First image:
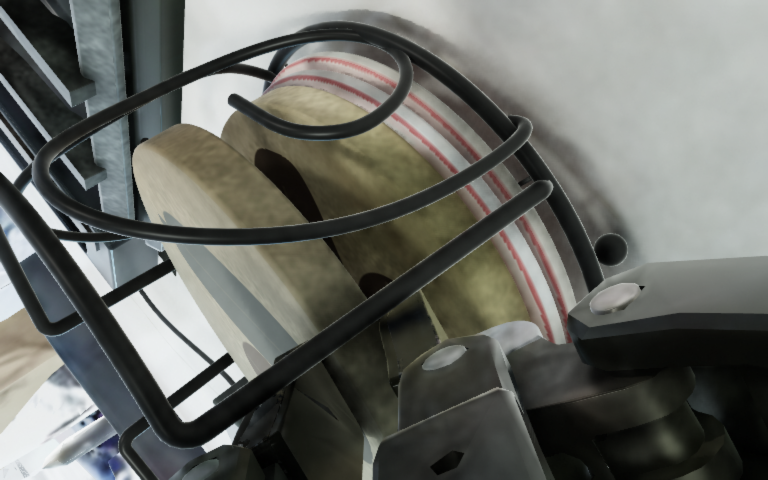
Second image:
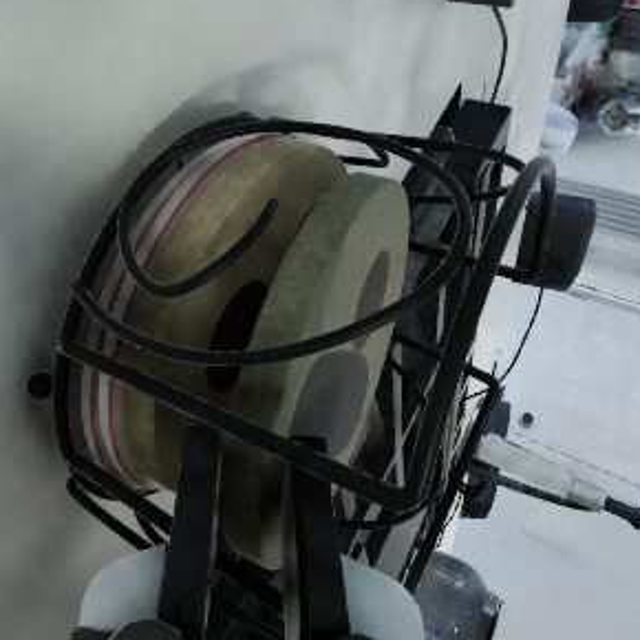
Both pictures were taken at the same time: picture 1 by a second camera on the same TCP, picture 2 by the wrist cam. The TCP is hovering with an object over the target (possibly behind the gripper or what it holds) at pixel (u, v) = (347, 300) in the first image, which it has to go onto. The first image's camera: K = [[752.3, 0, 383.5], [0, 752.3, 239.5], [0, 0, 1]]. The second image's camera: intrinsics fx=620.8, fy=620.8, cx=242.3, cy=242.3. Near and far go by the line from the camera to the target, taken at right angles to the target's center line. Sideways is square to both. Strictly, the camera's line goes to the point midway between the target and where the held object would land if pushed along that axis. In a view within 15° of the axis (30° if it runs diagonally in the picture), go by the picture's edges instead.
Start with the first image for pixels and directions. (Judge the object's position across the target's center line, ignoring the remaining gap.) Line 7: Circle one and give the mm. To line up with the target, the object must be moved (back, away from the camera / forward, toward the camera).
Back, away from the camera, 3.5 mm
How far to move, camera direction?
3.5 mm away from the camera.
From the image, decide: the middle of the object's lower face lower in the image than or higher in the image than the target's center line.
higher
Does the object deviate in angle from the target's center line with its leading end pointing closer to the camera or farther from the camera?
closer
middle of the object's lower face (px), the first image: [299, 323]
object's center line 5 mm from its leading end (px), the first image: [280, 336]
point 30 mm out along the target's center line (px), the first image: [242, 378]
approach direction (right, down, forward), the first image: [0.72, -0.52, 0.46]
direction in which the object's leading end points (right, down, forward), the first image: [0.76, -0.53, 0.37]
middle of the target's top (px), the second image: [275, 324]
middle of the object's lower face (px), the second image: [314, 358]
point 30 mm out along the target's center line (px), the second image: [378, 367]
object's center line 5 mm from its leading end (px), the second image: [332, 365]
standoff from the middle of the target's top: 1.38 cm
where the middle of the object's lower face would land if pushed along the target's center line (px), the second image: [269, 339]
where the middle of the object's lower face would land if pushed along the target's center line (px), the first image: [345, 288]
